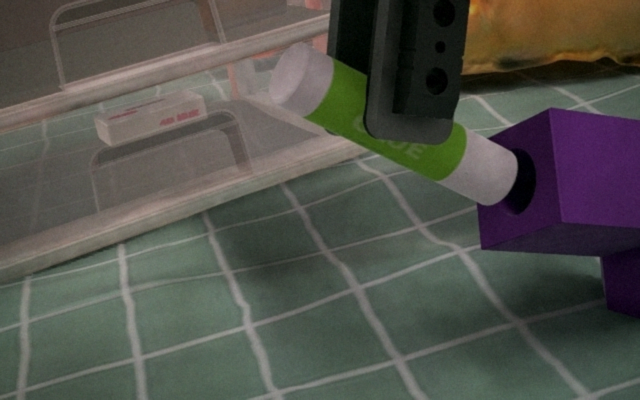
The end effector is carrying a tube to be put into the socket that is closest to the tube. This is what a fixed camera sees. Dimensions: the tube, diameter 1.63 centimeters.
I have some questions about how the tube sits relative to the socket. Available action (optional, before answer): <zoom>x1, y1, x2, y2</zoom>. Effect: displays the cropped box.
<zoom>280, 20, 570, 310</zoom>
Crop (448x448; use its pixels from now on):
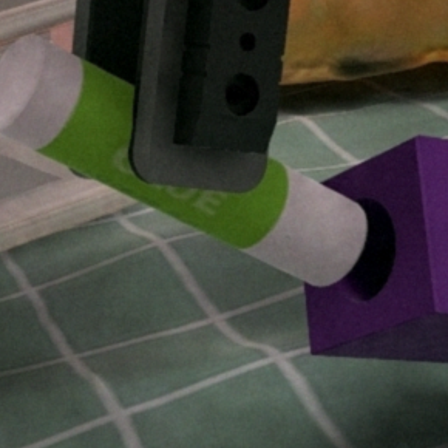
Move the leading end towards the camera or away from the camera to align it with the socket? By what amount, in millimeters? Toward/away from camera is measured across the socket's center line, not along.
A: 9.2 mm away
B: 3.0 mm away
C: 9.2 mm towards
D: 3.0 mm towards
D
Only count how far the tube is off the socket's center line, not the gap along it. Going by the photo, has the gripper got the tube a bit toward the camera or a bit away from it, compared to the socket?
A bit away from the camera, 3.0 mm.
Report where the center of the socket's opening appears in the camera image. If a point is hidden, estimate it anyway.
[361, 250]
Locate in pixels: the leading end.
[336, 244]
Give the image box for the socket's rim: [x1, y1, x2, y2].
[329, 198, 395, 302]
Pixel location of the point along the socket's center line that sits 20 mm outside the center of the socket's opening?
[268, 240]
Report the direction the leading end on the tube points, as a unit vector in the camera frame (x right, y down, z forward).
[0.81, 0.36, 0.46]
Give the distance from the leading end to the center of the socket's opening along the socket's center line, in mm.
3.3 mm
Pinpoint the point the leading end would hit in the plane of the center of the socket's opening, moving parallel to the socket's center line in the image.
[351, 246]
